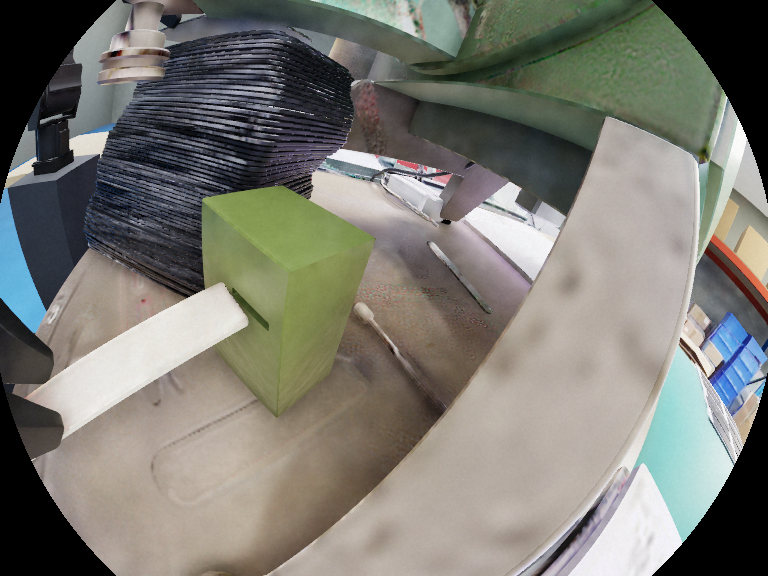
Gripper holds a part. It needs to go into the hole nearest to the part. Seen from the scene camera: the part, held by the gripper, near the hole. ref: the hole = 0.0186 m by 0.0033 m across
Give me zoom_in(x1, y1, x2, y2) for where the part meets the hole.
zoom_in(60, 140, 350, 430)
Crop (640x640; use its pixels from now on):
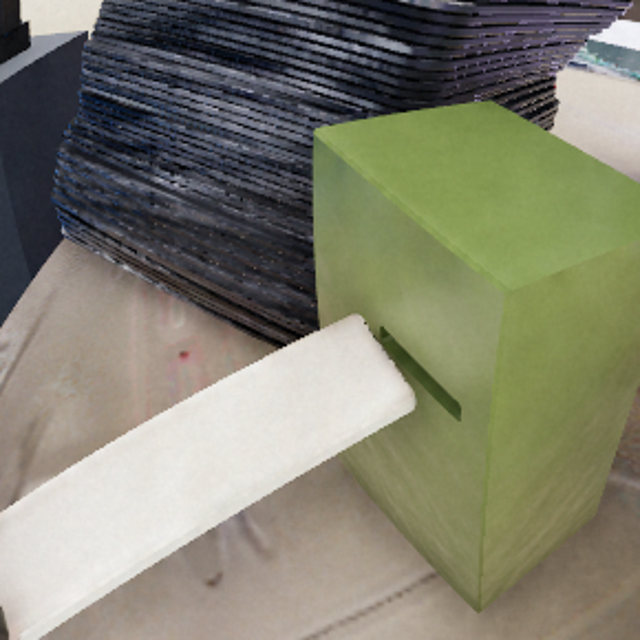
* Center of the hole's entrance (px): x=417, y=371
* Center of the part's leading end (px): x=386, y=356
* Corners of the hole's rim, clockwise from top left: x=380, y=323, x=461, y=405, x=460, y=423, x=380, y=342
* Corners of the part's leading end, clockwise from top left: x=358, y=309, x=418, y=395, x=420, y=407, x=360, y=322
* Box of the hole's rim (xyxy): [380, 323, 461, 423]
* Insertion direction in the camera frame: [0.51, -0.35, 0.79]
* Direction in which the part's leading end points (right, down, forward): [0.63, -0.41, 0.66]
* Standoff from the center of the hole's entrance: 1.7 mm
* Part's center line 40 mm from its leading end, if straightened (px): x=119, y=493
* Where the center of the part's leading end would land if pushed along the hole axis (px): x=397, y=351
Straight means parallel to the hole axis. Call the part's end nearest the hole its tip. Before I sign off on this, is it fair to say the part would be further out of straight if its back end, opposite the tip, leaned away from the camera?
Yes
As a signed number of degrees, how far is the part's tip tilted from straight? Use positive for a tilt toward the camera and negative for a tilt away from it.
+11°
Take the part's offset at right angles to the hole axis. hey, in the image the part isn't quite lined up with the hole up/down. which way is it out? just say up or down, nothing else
up
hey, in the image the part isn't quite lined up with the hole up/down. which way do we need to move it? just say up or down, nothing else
down
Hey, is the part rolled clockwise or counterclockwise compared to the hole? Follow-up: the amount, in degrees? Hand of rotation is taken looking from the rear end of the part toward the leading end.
Clockwise, 3°
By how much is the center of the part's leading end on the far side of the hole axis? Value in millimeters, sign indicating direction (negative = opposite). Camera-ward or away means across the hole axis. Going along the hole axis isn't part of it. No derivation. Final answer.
3.5
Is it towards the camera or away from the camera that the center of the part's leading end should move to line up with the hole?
Towards
